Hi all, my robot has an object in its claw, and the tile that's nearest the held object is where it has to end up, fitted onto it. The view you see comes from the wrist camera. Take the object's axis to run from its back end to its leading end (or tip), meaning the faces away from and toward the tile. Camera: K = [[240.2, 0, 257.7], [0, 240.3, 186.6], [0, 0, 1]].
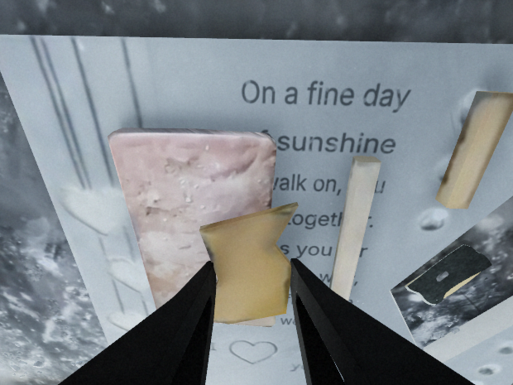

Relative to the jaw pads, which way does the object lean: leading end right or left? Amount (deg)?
Unclear from this view: probably between 9.0 degrees left and 27.0 degrees right. A closer look or another angle would help.

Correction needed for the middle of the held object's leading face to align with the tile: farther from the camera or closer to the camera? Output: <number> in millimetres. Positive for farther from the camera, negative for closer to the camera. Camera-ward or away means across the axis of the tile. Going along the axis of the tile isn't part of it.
-1

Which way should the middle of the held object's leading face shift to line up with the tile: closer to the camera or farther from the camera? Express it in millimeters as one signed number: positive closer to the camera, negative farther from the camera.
+1

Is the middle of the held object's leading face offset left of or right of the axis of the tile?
right

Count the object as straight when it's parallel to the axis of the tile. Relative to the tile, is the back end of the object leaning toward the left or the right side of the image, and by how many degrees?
Toward the right side, 4.0 degrees

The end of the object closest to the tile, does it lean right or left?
It leans left.

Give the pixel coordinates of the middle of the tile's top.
(206, 249)

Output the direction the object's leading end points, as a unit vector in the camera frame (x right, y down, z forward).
[-0.04, -0.44, 0.90]

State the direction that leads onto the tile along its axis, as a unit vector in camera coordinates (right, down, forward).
[0.03, -0.43, 0.90]

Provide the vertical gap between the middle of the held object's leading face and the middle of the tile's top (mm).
6 mm

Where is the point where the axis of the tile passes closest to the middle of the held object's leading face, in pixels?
(204, 257)

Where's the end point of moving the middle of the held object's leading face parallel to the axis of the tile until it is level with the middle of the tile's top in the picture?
(246, 259)
